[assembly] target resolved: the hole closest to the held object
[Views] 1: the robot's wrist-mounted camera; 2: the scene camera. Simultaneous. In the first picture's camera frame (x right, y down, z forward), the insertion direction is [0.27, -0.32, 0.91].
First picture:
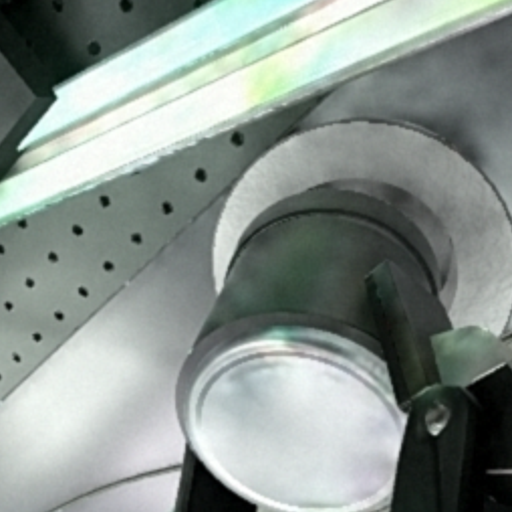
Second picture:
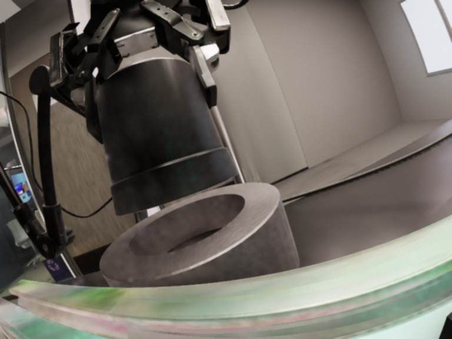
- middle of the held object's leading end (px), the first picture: (330, 289)
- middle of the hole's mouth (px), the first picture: (352, 278)
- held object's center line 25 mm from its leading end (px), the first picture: (322, 326)
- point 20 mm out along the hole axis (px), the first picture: (346, 296)
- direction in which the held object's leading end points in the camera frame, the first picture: [0.22, -0.43, 0.87]
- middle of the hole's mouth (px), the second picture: (185, 220)
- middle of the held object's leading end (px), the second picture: (177, 193)
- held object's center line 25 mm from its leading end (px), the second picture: (163, 153)
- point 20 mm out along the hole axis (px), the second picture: (172, 191)
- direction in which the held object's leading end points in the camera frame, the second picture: [0.32, 0.95, 0.03]
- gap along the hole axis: 18.6 mm
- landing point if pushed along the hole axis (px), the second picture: (189, 221)
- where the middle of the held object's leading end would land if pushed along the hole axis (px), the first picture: (337, 272)

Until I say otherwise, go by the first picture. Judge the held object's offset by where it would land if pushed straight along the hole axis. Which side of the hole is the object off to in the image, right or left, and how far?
Left, 6.3 mm

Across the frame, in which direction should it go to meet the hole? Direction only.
right

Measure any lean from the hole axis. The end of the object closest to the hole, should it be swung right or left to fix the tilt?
It should be swung right.

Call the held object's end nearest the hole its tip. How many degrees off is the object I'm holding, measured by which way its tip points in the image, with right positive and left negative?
-4°

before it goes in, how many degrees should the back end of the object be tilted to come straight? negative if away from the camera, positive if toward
+6°

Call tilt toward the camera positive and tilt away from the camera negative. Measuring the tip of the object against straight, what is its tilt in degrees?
+6°

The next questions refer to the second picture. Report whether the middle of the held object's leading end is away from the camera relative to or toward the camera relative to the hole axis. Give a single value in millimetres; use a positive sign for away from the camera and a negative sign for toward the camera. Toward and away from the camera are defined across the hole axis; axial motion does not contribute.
-5.8

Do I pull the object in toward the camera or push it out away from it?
Push it out away from the camera, 5.8 mm.
